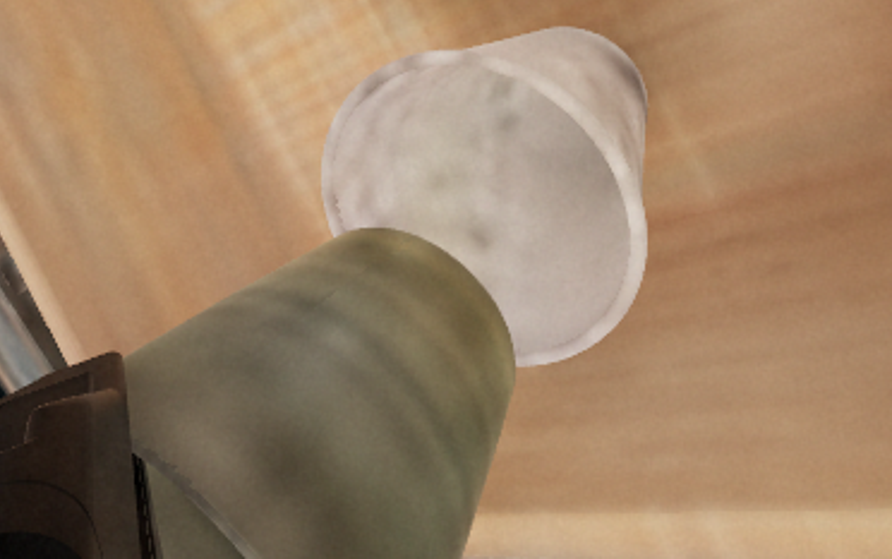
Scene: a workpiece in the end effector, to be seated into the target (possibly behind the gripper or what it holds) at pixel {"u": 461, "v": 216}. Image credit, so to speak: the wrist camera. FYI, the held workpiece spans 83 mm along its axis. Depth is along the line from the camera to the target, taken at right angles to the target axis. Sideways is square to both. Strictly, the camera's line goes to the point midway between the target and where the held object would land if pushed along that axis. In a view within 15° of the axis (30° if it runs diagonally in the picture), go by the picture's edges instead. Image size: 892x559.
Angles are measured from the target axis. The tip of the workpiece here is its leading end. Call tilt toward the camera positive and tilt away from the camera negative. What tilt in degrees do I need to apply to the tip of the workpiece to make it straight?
-4°
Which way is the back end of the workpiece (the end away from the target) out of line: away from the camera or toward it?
Away from the camera
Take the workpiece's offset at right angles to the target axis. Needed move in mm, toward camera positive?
14 mm
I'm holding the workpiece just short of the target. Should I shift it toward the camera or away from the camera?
I should shift it toward the camera.
